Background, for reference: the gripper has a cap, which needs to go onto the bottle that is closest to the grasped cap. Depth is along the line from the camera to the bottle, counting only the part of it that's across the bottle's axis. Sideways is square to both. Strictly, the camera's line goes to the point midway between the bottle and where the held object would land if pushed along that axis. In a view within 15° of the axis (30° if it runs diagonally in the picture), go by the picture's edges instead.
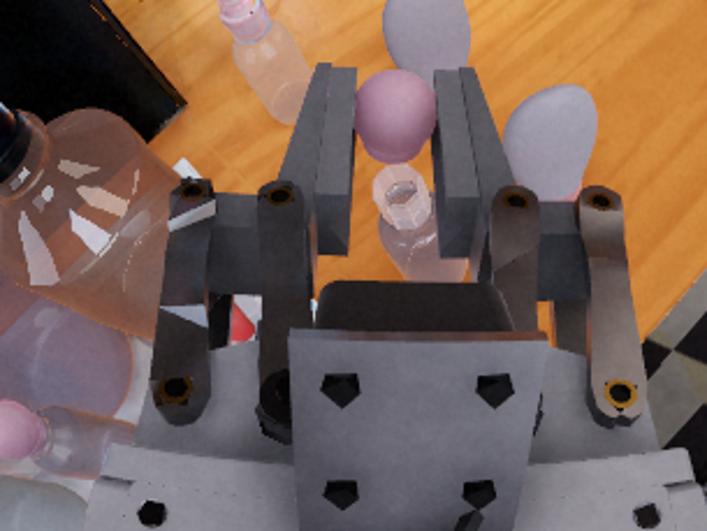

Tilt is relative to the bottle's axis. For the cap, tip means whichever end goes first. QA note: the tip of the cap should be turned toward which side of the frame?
Right
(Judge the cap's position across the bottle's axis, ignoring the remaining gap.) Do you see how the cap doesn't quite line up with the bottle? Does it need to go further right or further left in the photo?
It needs to go further left.
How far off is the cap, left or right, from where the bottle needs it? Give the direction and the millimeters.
5 mm right
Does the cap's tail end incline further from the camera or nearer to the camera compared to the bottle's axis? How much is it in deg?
2.8° further
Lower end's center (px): [392, 139]
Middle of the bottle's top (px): [396, 185]
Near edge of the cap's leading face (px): [404, 163]
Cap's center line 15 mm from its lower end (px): [394, 108]
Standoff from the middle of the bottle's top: 29 mm
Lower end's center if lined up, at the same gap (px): [376, 145]
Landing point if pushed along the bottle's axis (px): [410, 180]
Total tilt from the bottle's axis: 16.6°
